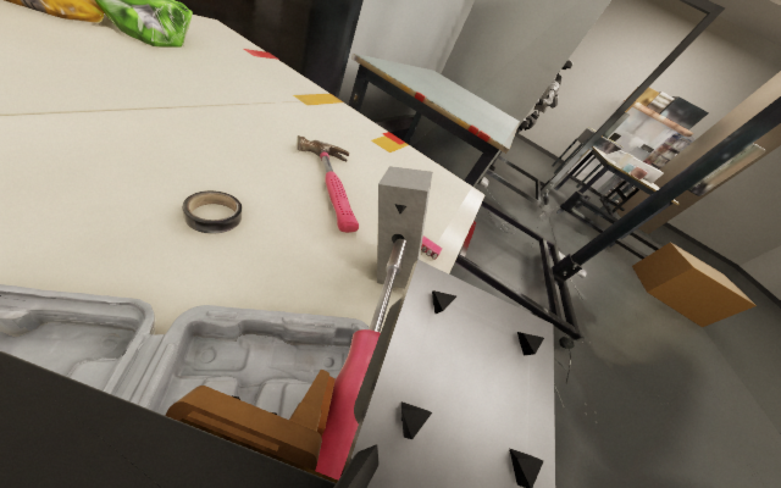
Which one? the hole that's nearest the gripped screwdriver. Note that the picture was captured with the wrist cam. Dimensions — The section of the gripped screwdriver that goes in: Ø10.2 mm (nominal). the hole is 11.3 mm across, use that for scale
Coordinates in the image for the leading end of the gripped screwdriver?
(401, 243)

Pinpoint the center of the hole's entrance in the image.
(398, 239)

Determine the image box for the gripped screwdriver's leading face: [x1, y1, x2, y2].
[394, 238, 407, 249]

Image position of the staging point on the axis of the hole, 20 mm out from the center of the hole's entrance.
(392, 254)

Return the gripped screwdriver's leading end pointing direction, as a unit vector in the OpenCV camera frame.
[0.21, -0.56, 0.81]

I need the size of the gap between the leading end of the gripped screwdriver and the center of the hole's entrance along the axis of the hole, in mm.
8.7

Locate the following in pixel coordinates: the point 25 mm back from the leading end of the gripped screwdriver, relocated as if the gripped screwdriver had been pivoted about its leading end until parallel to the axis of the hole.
(394, 264)

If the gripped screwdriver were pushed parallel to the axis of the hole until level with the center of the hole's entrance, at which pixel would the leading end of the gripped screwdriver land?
(403, 237)

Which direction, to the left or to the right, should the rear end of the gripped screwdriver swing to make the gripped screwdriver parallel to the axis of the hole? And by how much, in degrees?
0°

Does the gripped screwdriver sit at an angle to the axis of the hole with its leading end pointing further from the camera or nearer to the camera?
further

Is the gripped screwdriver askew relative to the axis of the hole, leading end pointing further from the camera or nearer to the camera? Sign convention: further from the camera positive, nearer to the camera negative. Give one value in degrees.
+3

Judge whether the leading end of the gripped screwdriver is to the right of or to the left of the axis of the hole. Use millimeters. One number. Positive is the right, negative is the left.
+3.4

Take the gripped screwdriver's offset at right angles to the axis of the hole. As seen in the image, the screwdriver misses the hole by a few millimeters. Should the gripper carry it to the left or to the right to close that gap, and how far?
To the left, 3.4 mm

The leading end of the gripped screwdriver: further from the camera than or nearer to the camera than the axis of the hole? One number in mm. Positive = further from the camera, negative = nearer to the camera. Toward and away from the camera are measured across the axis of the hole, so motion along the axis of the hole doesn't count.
-3.5

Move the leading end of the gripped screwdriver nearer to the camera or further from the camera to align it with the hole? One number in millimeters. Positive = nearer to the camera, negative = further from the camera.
-3.5
